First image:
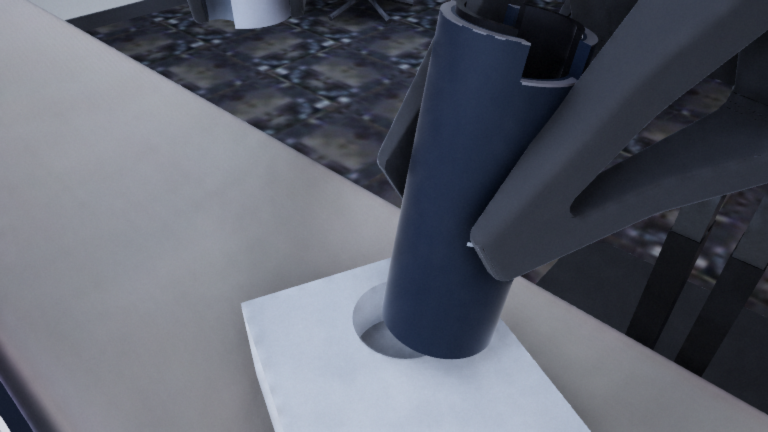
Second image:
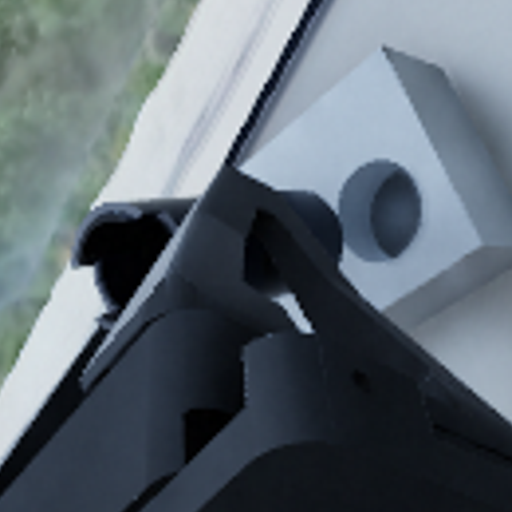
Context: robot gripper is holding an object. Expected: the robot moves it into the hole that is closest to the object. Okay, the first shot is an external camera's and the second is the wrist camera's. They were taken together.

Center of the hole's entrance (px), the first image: (403, 316)
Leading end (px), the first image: (437, 318)
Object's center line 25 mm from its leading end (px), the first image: (464, 218)
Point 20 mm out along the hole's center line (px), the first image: (406, 255)
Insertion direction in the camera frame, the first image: [-0.01, 0.78, 0.63]
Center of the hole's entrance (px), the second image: (377, 211)
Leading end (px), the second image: (301, 239)
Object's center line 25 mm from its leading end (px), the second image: (238, 249)
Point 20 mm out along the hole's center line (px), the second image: (326, 204)
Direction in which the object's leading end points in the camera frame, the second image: [0.54, -0.06, 0.84]
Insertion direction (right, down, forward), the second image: [0.63, 0.07, 0.77]
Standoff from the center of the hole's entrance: 13.9 mm
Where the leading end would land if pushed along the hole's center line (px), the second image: (337, 242)
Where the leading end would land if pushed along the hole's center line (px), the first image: (433, 360)
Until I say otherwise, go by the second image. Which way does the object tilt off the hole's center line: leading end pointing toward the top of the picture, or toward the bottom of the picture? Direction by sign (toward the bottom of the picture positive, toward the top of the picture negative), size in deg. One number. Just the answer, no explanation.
-6.8
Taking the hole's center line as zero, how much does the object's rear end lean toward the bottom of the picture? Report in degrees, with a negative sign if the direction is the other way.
+6.8
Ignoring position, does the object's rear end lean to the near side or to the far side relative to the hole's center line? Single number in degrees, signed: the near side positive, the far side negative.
+7.1
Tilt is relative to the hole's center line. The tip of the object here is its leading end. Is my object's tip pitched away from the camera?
Yes.
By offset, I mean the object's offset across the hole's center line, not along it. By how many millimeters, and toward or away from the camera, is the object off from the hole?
11.1 mm away from the camera.
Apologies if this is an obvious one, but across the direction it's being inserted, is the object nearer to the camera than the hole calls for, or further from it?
further
